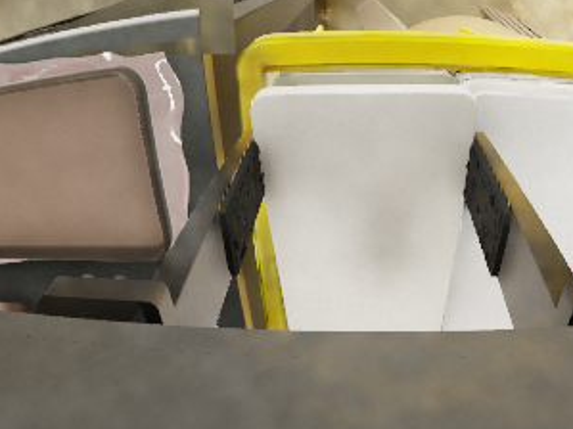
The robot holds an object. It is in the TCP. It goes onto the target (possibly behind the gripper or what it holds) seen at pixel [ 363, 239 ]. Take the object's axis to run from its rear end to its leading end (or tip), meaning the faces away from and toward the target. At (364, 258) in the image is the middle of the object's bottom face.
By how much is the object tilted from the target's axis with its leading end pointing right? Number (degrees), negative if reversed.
2
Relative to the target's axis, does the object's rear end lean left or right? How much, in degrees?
2 degrees left
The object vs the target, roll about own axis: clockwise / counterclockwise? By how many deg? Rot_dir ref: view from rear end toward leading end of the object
1 degree counterclockwise
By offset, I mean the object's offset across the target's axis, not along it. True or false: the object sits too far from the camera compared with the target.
False
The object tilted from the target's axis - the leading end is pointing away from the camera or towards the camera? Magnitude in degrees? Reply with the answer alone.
11 degrees towards
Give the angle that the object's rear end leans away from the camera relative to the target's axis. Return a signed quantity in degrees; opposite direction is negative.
11
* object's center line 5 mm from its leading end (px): (364, 266)
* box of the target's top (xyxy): [268, 73, 458, 357]
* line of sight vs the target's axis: 33 degrees
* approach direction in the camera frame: [0.00, -0.53, 0.85]
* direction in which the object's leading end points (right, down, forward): [0.02, -0.68, 0.73]
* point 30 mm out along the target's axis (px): (366, 280)
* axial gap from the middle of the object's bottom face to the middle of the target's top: 16.9 mm
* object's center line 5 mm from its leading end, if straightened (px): (364, 265)
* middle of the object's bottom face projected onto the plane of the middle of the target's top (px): (363, 236)
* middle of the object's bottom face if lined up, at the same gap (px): (365, 261)
